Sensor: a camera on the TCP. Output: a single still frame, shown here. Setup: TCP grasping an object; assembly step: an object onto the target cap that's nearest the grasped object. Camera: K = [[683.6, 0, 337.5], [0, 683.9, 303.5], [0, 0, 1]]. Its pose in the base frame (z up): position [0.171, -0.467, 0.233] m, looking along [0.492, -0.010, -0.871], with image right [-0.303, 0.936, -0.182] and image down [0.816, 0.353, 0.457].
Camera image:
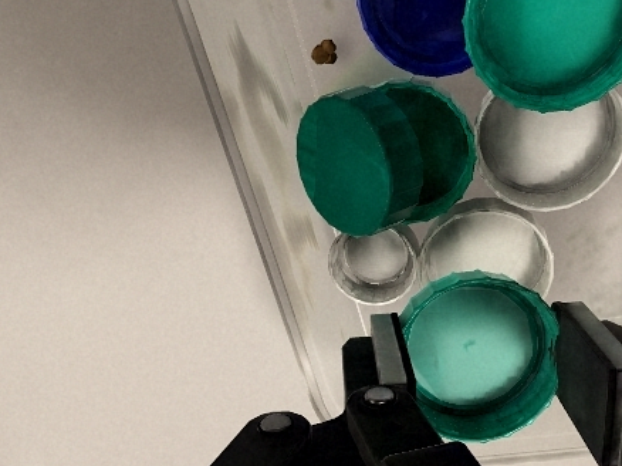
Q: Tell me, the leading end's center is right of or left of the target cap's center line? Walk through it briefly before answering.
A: Leading end at (469, 346), target cap at (484, 272)
Gap along the axis ≈ 39.7 mm
Pushed straight on, it lands at (471, 278)
Its miss has a component of 12.8 px left
Scale that way ≈ 3.43 px/mm
Offset = 12.8 / 3.43 = 3.7 mm
So: Left
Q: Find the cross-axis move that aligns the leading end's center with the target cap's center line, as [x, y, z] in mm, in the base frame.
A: [-3.3, 2.6, 0.0]
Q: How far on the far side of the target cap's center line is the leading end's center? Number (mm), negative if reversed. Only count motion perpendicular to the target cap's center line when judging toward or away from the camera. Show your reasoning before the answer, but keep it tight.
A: Leading end at (469, 346), target cap at (484, 272)
Gap along the axis ≈ 39.7 mm
Pushed straight on, it lands at (471, 278)
Its miss has a component of 6.1 px away from the camera
Scale that way ≈ 3.06 px/mm
Offset = 6.1 / 3.06 = 2.0 mm
So: 2.0
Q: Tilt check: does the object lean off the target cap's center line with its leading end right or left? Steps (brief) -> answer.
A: Leading end at (469, 346)
10 mm back along its center line: (477, 360)
If it were straight, that would be at (468, 367)
The difference has a component of 8.8 px right
At about 4.34 px/mm, that's 8.8 / 4.34 = 2.0 mm
Its back end leans asin(2.0 / 10) = 12° that way, so its leading end points left
So: Left
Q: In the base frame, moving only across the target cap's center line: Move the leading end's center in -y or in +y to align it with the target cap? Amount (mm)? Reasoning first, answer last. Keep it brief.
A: Move right ≈ 3.7 mm, along [-0.39, 0.92, 0.00]
Move away from the camera ≈ -2.0 mm, along [0.92, 0.39, 0.00]
y: 3.7 × 0.92 + -2.0 × 0.39 = 2.6 mm
So: +y, 2.6 mm
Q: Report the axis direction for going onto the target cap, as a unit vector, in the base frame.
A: [0.00, 0.00, -1.00]
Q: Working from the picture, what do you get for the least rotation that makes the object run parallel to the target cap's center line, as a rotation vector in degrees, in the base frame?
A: [7, 14, 0]
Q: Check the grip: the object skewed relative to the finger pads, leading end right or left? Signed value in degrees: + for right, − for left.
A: 0
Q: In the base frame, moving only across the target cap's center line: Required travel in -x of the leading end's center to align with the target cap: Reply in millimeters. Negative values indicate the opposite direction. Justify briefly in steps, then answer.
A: Move right ≈ 3.7 mm, along [-0.39, 0.92, 0.00]
Move away from the camera ≈ -2.0 mm, along [0.92, 0.39, 0.00]
x: 3.7 × -0.39 + -2.0 × 0.92 = -3.3 mm
So: 3.3
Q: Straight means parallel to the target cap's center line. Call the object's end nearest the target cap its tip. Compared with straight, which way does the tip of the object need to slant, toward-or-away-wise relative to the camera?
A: Toward the camera
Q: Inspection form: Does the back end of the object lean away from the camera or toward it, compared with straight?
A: The back end leans 11° toward the camera.
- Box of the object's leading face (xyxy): [389, 268, 549, 419]
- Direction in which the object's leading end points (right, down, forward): [-0.01, -0.28, 0.96]
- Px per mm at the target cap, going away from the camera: 3.1
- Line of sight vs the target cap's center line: 25°
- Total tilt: 16°
